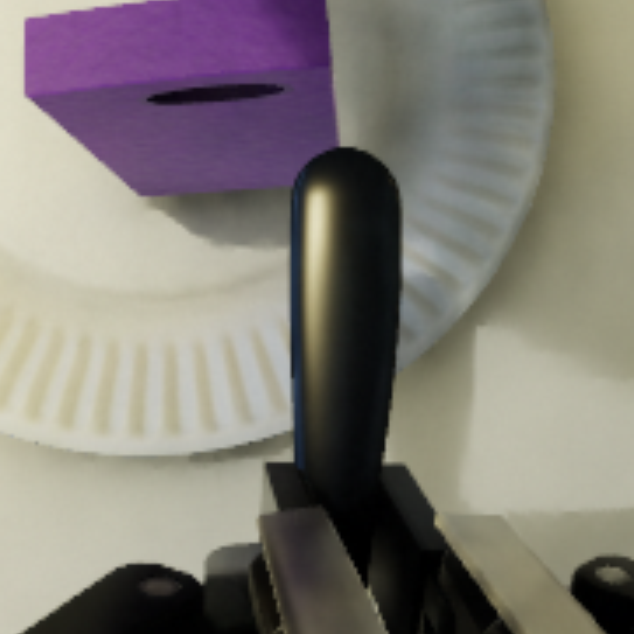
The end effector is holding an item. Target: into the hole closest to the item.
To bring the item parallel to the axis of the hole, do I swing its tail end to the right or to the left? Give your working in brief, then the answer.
Leading end at x=345, y=148
50 mm back along its center line: x=341, y=423
If it were straight, that would be at x=360, y=423
The difference has a component of 18.7 px to the left
At about 5.6 px/mm, that's 18.7 / 5.6 = 3.3 mm
Its tail end leans asin(3.3 / 50) = 4° that way, so its leading end points to the right
=> Right
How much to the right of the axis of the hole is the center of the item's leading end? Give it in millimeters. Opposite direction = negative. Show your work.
Leading end at x=345, y=148, hole at x=214, y=94
Gap along the axis ≈ 10.9 mm
Pushed straight in, it lands at x=340, y=91
Its miss has a component of 126.0 px to the right
Scale that way ≈ 5.45 px/mm
Offset = 126.0 / 5.45 = 23.1 mm
=> 23.1
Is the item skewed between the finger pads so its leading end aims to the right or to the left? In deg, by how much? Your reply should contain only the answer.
1° right
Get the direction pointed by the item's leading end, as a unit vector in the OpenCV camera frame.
[0.03, -1.00, -0.01]
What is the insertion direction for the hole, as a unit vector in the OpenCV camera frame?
[-0.04, -1.00, 0.01]
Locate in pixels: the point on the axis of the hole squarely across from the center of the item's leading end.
x=217, y=150
